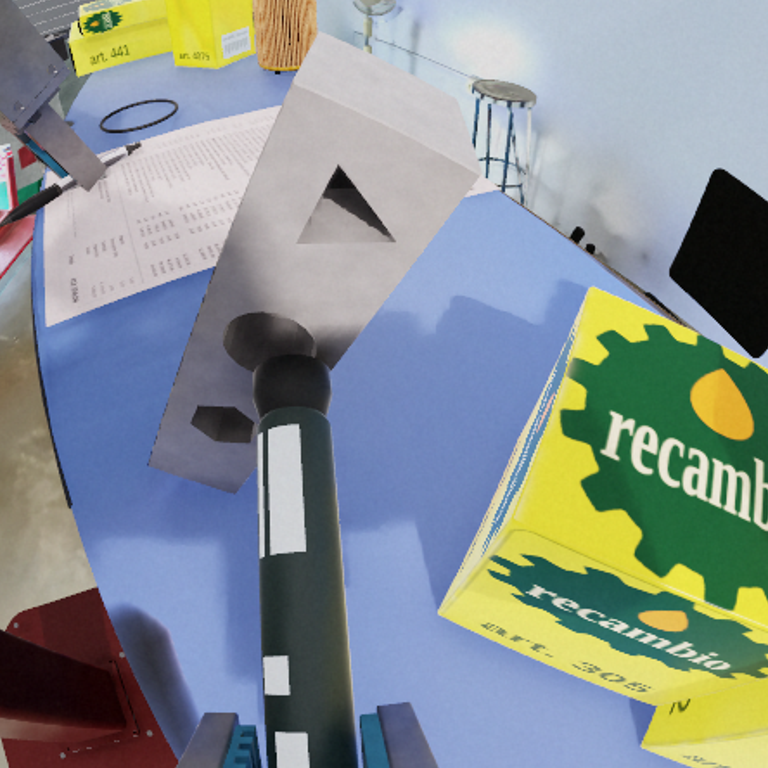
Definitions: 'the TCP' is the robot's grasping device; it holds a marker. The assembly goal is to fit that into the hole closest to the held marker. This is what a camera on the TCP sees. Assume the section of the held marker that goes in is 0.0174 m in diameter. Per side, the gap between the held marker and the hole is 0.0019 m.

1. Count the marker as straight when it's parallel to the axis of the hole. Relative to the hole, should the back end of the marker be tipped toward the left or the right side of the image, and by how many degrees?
Toward the left side, 11 degrees
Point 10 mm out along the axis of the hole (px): [260, 381]
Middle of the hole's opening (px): [268, 346]

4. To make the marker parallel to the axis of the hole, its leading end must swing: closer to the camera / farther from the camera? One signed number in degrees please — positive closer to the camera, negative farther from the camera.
-4

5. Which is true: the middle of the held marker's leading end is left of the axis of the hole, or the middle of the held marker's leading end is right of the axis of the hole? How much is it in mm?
Right, 6.0 mm

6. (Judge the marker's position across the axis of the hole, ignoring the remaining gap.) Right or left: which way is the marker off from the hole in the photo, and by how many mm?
Right, 6.0 mm
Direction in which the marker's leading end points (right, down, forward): [-0.06, -0.82, 0.56]
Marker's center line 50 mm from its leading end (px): [302, 593]
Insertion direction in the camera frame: [0.11, -0.75, 0.65]
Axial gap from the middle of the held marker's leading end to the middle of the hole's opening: 1.3 mm

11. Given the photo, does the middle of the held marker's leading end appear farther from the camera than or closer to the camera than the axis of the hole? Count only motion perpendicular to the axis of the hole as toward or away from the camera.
Farther

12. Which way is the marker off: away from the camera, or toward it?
away
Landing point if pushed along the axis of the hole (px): [292, 364]
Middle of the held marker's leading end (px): [291, 369]
